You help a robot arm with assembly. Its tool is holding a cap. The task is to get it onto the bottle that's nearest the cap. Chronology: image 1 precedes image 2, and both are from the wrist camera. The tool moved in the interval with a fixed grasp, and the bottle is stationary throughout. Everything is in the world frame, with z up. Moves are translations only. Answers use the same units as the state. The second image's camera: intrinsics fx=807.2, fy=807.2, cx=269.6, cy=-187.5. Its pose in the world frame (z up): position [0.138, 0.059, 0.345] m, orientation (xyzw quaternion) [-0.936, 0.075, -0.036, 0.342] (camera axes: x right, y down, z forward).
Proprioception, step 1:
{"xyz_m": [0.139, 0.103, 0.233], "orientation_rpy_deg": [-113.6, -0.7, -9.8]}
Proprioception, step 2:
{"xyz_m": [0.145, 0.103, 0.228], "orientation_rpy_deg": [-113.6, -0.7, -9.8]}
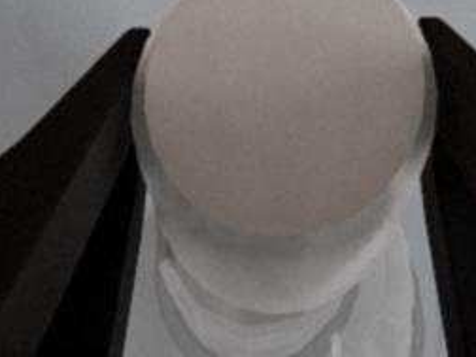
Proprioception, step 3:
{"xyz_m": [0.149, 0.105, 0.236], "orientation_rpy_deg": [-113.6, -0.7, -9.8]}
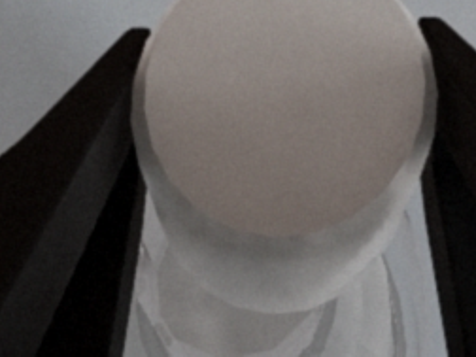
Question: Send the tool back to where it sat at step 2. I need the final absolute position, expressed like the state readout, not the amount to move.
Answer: [0.145, 0.103, 0.228]
